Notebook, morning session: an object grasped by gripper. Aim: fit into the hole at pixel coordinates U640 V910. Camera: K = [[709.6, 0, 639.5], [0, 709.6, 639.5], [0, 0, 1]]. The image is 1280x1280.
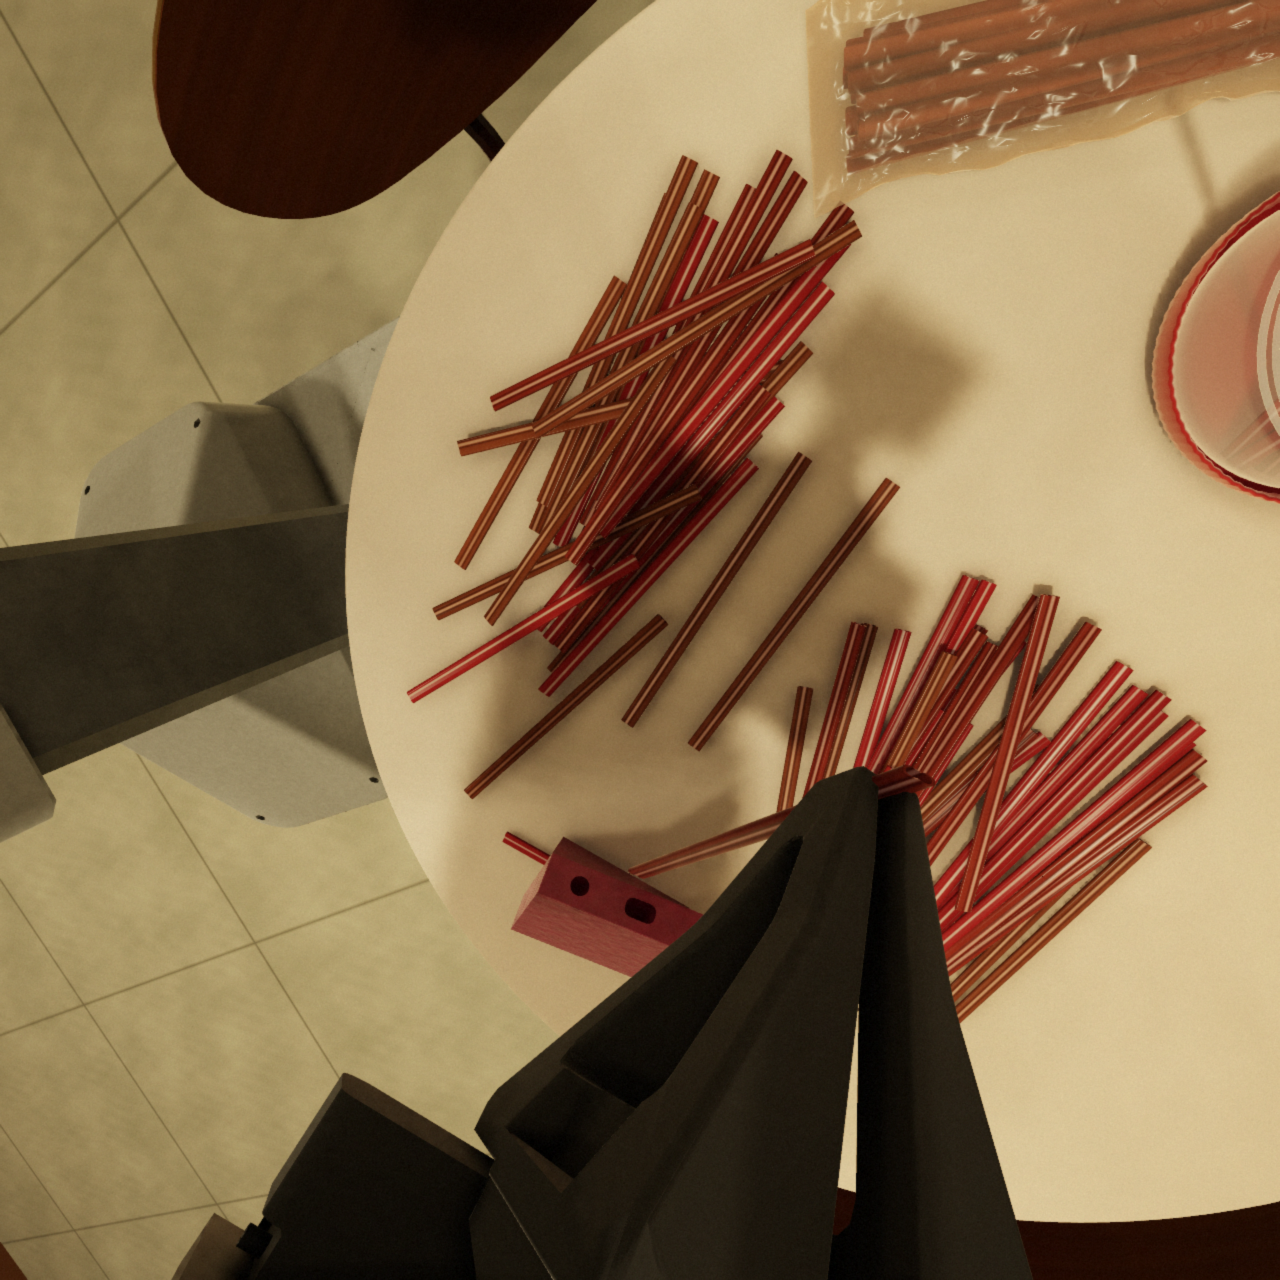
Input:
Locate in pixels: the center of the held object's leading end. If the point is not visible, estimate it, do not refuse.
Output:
[636, 873]
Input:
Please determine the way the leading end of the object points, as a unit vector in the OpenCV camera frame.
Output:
[-0.34, 0.40, 0.85]
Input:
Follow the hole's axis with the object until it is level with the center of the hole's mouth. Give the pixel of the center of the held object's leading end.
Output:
[616, 891]
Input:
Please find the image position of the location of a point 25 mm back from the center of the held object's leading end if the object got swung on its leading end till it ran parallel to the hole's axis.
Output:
[663, 848]
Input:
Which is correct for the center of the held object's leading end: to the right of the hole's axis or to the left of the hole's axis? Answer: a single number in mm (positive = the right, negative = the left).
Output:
-8.2
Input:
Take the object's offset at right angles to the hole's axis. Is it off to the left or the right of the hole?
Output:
left
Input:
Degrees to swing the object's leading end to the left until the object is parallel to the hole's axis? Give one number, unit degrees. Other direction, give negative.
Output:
-3
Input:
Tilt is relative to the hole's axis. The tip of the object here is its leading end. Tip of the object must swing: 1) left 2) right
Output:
2
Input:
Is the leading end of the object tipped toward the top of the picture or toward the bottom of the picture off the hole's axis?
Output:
up
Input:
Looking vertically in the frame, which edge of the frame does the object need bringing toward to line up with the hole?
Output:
The bottom edge
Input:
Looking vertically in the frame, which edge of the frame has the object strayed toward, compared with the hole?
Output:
The top edge
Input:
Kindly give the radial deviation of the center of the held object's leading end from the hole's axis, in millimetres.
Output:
9.8 mm
